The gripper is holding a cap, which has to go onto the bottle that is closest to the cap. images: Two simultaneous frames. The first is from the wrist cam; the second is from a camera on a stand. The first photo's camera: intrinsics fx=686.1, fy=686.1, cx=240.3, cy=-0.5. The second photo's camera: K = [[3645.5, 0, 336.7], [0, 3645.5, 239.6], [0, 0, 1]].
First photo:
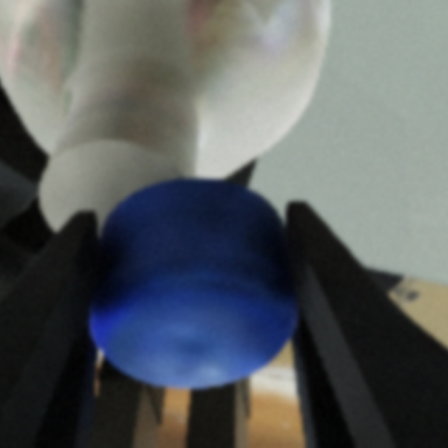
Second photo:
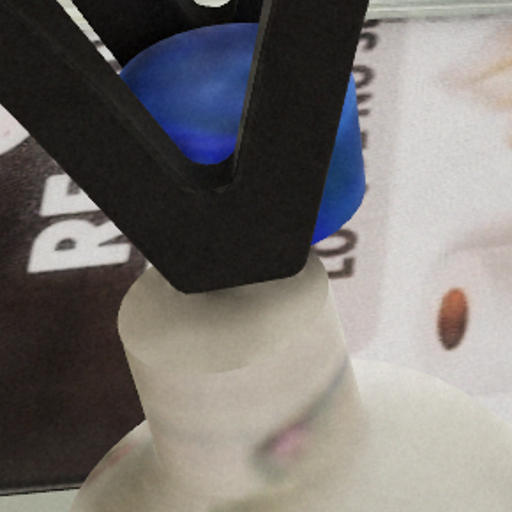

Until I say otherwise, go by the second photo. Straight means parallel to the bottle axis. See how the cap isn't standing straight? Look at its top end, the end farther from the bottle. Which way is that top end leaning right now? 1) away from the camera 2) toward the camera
1
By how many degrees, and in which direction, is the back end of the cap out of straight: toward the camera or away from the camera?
4°, away from the camera
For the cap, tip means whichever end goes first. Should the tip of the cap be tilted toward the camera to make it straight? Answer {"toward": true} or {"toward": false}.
{"toward": false}
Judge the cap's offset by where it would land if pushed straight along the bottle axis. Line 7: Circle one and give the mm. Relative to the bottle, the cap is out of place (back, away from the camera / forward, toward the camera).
Back, away from the camera, 12 mm
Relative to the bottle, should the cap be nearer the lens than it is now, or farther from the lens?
Nearer
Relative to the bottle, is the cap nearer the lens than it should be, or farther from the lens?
Farther
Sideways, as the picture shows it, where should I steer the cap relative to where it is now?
Further left
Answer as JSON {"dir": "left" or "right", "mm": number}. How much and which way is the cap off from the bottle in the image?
{"dir": "right", "mm": 5}
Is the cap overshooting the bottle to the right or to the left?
right
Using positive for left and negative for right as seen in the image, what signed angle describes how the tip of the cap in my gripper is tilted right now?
7°
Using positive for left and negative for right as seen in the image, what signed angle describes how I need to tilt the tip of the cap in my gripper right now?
-7°
